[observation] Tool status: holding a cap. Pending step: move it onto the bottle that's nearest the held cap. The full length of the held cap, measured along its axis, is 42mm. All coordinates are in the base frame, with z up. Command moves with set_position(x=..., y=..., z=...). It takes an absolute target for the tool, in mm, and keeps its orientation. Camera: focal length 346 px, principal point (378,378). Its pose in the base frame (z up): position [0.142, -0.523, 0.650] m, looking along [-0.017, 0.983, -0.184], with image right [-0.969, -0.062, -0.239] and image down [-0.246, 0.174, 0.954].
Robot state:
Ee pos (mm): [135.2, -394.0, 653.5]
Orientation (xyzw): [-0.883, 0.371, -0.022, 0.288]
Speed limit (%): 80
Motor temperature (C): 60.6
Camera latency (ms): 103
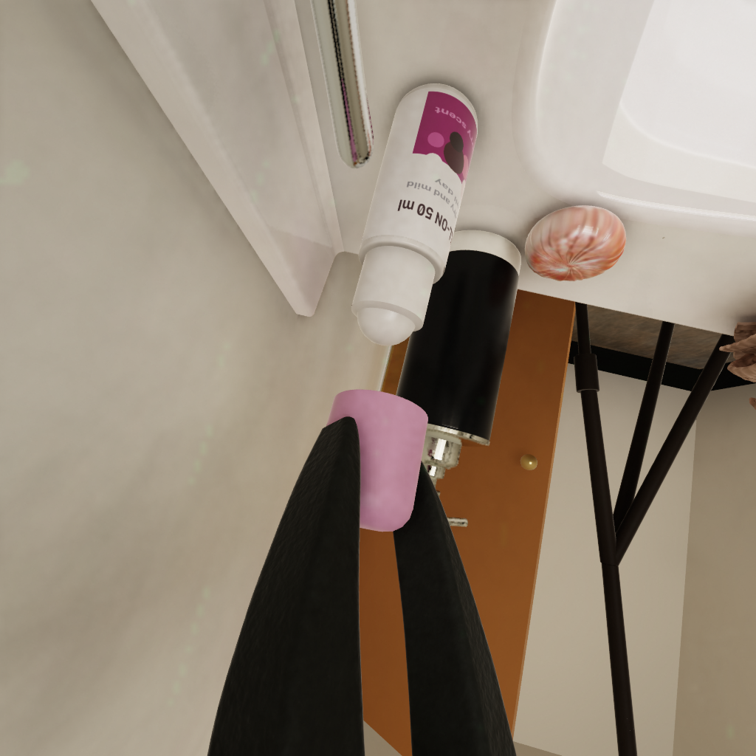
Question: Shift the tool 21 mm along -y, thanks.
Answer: set_position(x=135.2, y=-415.0, z=653.5)
